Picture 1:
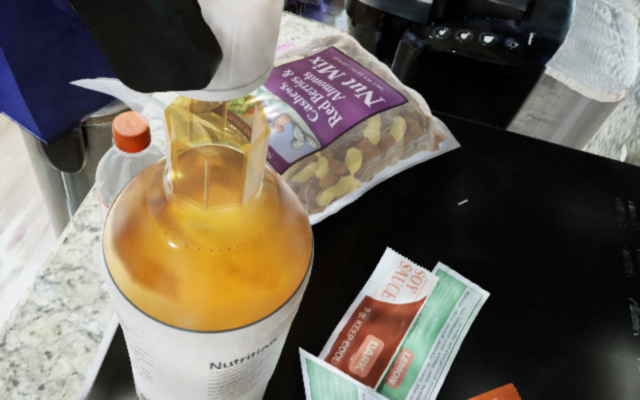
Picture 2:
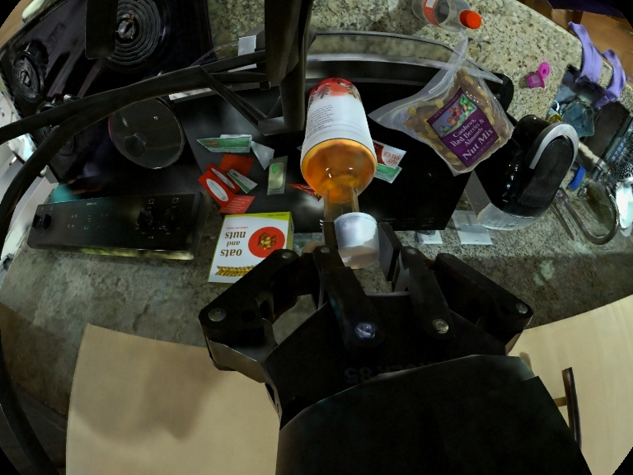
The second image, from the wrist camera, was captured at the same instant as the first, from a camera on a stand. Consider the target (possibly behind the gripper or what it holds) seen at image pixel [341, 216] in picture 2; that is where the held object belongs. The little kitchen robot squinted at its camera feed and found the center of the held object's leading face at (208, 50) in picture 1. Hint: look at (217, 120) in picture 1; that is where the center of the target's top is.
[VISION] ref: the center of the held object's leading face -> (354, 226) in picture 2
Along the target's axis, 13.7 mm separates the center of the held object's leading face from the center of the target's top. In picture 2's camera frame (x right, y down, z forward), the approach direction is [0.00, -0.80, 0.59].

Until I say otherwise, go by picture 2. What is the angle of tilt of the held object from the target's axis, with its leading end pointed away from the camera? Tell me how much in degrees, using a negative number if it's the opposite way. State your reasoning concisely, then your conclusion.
If it were straight, the held object would be seen about 52° from end-on
It's seen about 53° from end-on
Its back end leans 53 - 52 = 1° further from the camera, so its leading end points nearer to the camera
Final answer: -1
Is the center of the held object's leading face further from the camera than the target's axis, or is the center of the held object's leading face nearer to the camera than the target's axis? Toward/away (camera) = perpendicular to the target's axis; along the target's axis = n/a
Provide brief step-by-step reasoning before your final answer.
Picture 2: leading end at (354, 226), target at (341, 216)
Picture 1: leading end at (208, 50), target at (217, 120)
Let g be the gap along the axis, d the offset away from picture 2's camera, and s the offset to the right in picture 2
s ≈ 8.0 mm
In picture 2 it looks 7.5 mm out along the axis: 0.76 g + 0.65 d - 0.02 s = 7.5
In picture 1 it looks -3.0 mm across the axis (right is positive): 0.99 d + 0.14 s = -3.0
Solving: g = 13.6 mm, d = -4.2 mm
Final answer: nearer
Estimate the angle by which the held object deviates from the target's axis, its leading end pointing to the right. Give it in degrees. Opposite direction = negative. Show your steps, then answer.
Leading end at (354, 226)
20 mm back along its center line: (355, 252)
If it were straight, that would be at (357, 252)
The difference has a component of 1.3 px to the left
At about 1.59 px/mm, that's 1.3 / 1.59 = 0.8 mm
Its back end leans asin(0.8 / 20) = 2° that way, so its leading end points to the right
Final answer: 2
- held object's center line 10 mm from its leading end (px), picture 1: (210, 16)
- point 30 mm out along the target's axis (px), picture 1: (224, 17)
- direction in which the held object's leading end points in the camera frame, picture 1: [-0.20, 0.54, 0.82]
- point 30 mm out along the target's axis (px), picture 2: (344, 251)
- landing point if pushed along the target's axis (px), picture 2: (352, 211)
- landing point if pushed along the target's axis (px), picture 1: (207, 93)
